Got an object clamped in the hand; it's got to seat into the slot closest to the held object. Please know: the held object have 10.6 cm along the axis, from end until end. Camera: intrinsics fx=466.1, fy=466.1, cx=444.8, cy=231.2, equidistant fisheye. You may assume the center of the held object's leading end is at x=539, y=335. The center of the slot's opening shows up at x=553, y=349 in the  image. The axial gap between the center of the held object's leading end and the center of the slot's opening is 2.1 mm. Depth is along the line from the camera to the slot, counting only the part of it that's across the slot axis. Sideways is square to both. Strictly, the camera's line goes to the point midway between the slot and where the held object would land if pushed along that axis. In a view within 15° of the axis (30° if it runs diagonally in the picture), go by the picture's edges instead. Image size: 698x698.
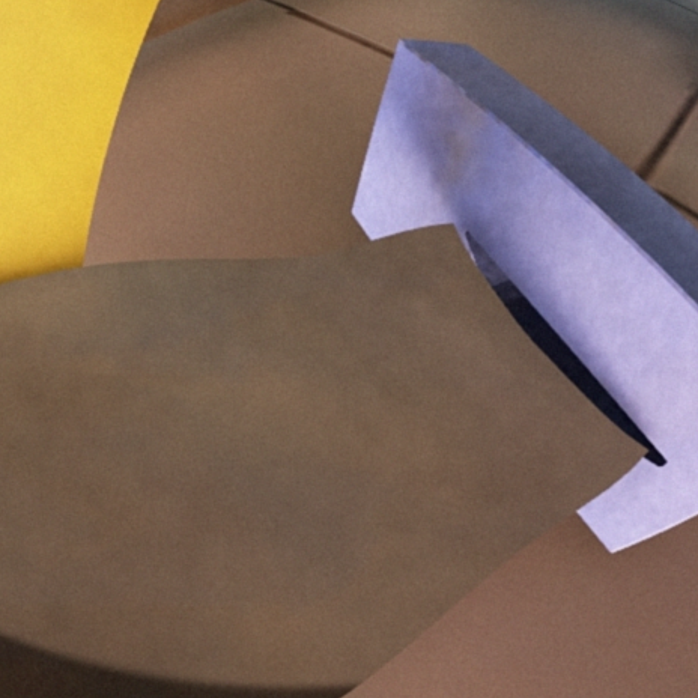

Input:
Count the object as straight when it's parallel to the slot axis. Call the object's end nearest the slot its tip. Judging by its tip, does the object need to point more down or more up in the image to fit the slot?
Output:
up
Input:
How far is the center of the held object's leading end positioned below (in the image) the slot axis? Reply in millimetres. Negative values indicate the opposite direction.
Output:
-3.5
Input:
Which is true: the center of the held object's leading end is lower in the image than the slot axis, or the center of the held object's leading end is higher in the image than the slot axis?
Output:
Higher
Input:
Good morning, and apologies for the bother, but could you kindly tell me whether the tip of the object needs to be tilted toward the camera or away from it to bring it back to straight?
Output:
Toward
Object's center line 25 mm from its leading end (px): x=435, y=375
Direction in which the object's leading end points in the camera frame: [0.73, -0.07, 0.68]
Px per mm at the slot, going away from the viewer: 3.9
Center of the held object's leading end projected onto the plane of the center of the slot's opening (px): x=546, y=331
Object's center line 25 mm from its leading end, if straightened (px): x=429, y=390
